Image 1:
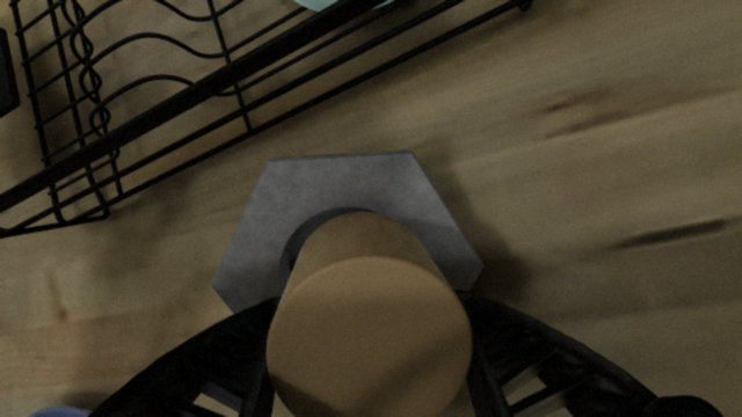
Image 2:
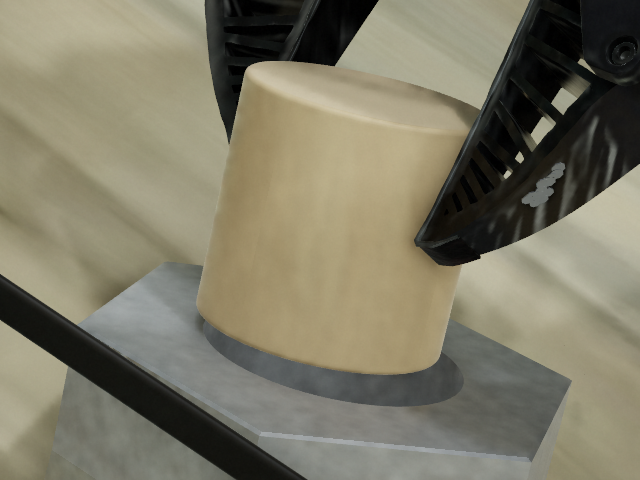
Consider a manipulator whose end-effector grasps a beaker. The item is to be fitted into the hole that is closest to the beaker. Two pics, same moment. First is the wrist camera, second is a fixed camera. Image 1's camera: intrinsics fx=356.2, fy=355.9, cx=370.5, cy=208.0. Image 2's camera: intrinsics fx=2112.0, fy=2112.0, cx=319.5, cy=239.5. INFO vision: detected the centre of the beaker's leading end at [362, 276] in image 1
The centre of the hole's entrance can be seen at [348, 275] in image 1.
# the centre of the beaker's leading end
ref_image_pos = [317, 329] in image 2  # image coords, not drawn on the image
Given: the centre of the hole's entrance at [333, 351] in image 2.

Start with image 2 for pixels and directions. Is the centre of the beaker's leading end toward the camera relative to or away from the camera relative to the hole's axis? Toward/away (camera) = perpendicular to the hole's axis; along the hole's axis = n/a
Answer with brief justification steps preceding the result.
Image 2: leading end at [317, 329], hole at [333, 351]
Image 1: leading end at [362, 276], hole at [348, 275]
Let g be the gap along the axis, d the offset away from image 2's camera, and s the offset to the right in image 2
s ≈ -4.8 mm
In image 2 it looks 4.1 mm out along the axis: 0.94 g + 0.33 d = 4.1
In image 1 it looks 6.0 mm across the axis (right is positive): 0.74 d - 0.68 s = 6.0
Solving: g = 3.1 mm, d = 3.7 mm
So: away
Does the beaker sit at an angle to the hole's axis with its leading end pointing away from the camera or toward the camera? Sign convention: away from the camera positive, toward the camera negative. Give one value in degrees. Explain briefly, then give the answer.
If it were straight, the beaker would be seen about 71° from end-on
It's seen about 73° from end-on
Its tail end leans 73 - 71 = 2° away from the camera, so its leading end points toward the camera
So: -2
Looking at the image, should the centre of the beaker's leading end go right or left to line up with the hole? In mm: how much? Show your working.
Leading end at [317, 329], hole at [333, 351]
Gap along the axis ≈ 3.1 mm
Pushed straight in, it lands at [314, 342]
Its miss has a component of 20.7 px left
Scale that way ≈ 4.31 px/mm
Offset = 20.7 / 4.31 = 4.8 mm
So: right, 4.8 mm
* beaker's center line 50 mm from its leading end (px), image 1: [370, 342]
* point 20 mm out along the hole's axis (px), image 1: [347, 294]
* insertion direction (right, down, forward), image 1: [-0.04, -0.18, 0.98]
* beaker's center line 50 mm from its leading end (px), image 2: [364, 123]
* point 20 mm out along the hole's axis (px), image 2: [352, 271]
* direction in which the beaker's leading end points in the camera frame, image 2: [-0.21, 0.95, 0.24]
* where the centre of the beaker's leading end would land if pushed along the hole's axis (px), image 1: [362, 273]
